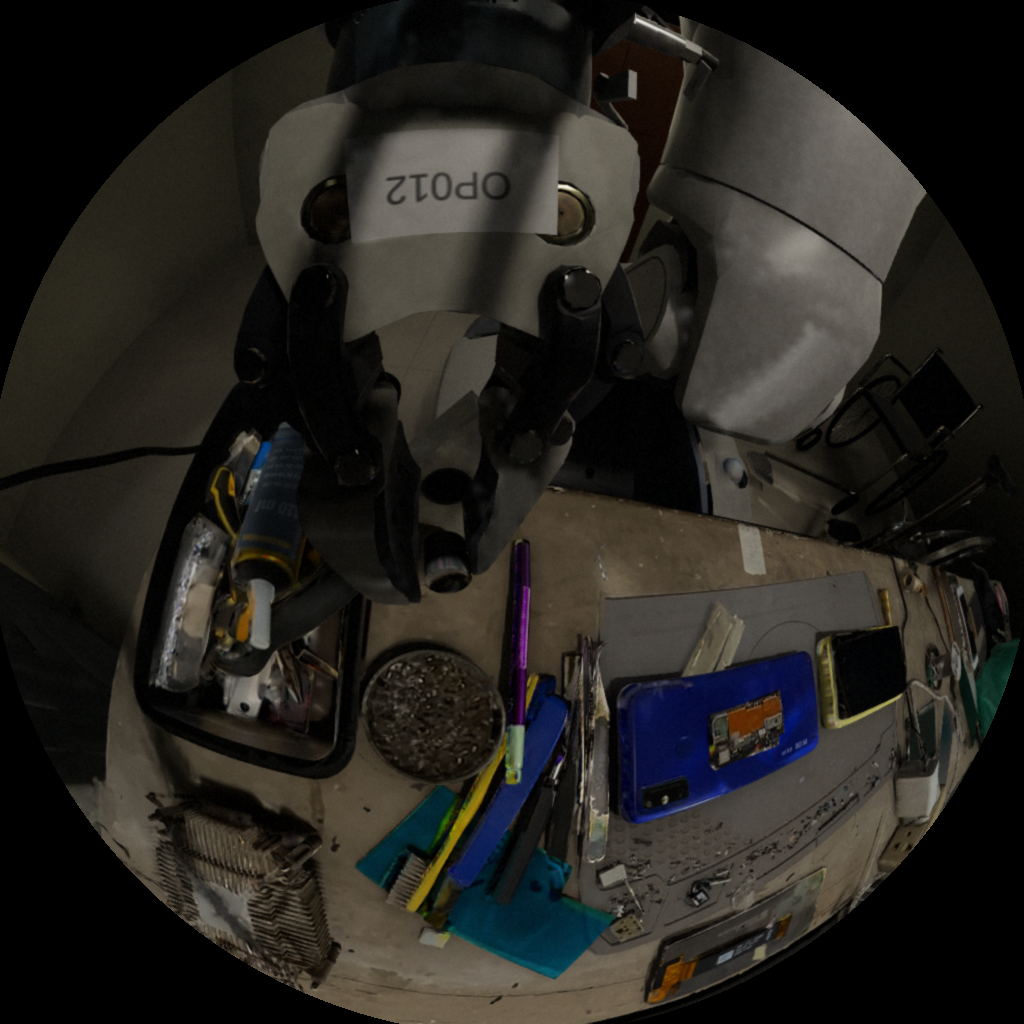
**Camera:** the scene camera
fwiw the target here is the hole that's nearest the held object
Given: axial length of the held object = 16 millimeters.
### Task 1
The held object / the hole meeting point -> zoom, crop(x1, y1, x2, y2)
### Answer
crop(330, 430, 510, 610)
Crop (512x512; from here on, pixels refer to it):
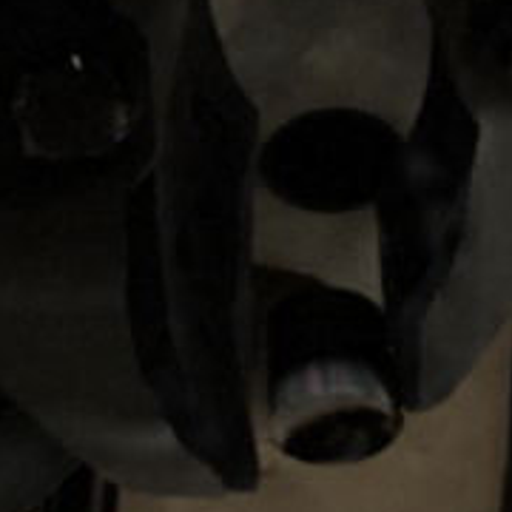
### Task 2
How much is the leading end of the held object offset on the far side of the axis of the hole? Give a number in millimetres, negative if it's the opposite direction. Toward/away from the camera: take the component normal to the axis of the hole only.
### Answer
-3.8
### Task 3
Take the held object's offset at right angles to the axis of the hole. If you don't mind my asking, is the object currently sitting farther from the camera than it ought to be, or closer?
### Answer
closer
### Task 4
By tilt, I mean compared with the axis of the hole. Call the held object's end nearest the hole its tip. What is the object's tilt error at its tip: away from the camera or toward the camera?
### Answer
The tip is off by 4° away from the camera.
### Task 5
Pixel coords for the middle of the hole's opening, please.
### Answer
(334,163)
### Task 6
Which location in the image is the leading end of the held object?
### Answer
(323,326)
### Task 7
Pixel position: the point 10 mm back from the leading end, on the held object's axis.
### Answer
(330,390)
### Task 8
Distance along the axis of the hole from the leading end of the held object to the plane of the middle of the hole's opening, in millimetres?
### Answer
33.8 mm
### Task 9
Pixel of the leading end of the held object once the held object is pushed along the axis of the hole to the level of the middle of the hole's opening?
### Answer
(309,144)
